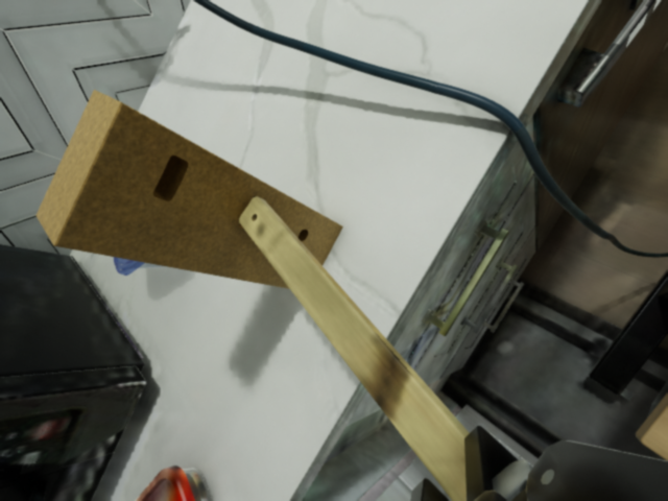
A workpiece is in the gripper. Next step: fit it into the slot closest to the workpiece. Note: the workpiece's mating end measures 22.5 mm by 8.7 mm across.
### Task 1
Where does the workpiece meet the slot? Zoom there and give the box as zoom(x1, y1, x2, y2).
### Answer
zoom(200, 110, 360, 270)
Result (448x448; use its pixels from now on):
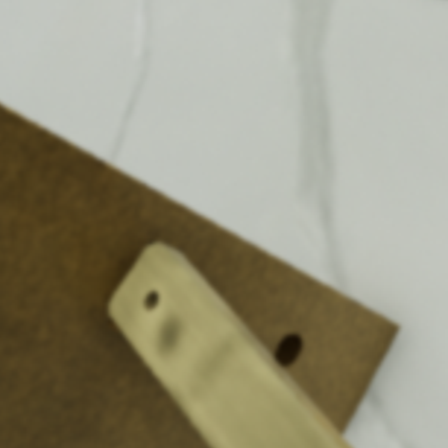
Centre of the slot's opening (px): (144,289)
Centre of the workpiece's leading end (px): (139,276)
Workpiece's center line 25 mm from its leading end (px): (185,331)
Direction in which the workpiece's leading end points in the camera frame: [-0.57, -0.58, 0.59]
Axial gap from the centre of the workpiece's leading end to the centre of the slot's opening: 2.5 mm
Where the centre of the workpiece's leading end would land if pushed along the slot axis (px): (134,273)
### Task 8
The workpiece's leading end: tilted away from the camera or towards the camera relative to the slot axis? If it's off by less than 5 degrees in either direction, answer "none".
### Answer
none
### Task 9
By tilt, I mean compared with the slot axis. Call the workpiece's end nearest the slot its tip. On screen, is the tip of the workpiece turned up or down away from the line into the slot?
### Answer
up
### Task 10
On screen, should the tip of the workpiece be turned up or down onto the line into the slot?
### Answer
down
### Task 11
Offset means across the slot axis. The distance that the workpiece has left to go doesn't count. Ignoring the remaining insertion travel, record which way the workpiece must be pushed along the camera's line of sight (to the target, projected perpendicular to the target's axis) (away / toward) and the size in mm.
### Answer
Away, 5.7 mm
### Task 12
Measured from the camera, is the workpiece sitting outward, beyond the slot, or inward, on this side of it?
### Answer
Inward
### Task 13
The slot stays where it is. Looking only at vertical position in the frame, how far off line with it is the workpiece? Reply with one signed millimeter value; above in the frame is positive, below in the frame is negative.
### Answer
+2.1 mm
